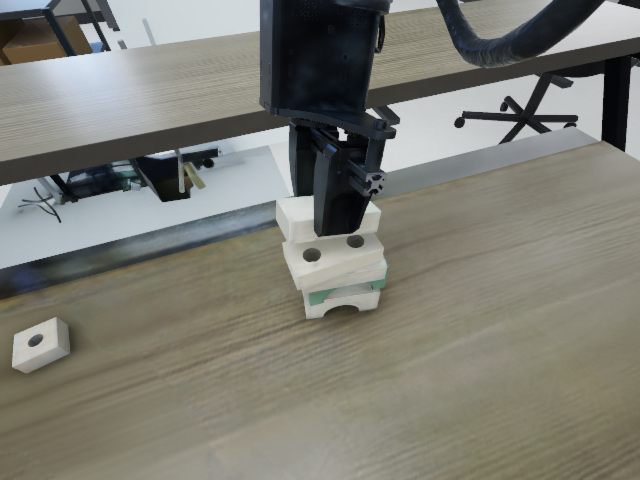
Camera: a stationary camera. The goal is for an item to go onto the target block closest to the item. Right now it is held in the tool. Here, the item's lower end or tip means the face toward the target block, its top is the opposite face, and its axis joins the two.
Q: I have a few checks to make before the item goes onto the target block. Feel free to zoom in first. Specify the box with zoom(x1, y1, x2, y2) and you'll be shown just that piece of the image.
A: zoom(260, 150, 440, 330)
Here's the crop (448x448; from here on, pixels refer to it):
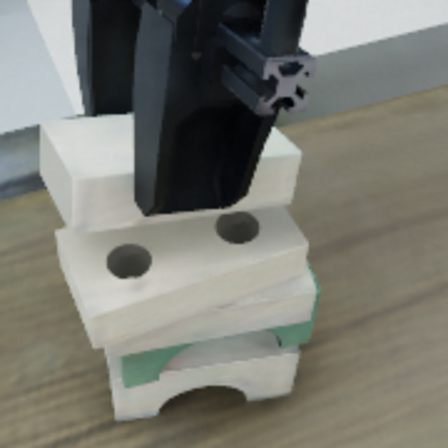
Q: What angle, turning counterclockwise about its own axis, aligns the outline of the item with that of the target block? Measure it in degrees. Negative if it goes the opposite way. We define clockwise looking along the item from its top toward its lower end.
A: 0
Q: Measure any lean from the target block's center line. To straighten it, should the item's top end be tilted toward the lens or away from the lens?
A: Toward the lens, 16 degrees.
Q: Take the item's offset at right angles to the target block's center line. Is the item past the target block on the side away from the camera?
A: Yes
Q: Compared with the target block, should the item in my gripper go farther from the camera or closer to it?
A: It should go closer to the camera.
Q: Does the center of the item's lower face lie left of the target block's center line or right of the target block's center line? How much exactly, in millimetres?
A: left, 4 mm
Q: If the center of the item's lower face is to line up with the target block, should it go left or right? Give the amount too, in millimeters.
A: right, 4 mm
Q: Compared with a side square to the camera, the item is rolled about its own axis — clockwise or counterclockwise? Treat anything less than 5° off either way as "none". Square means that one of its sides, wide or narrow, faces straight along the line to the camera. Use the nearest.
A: counterclockwise
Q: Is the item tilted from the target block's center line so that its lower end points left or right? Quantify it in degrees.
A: left, 6°
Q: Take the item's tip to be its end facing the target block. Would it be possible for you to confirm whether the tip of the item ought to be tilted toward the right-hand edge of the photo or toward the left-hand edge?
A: It ought to be tilted toward the right-hand edge.
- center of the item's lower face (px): (165, 189)
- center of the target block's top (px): (180, 236)
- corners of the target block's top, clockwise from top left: (52, 229), (259, 166), (312, 244), (88, 319)
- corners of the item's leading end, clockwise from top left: (38, 174), (241, 151), (294, 205), (71, 236)
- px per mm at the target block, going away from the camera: 3.0
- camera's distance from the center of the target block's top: 19.9 cm
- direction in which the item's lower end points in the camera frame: [-0.08, 0.84, 0.54]
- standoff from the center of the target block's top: 9 mm
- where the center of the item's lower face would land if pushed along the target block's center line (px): (166, 214)
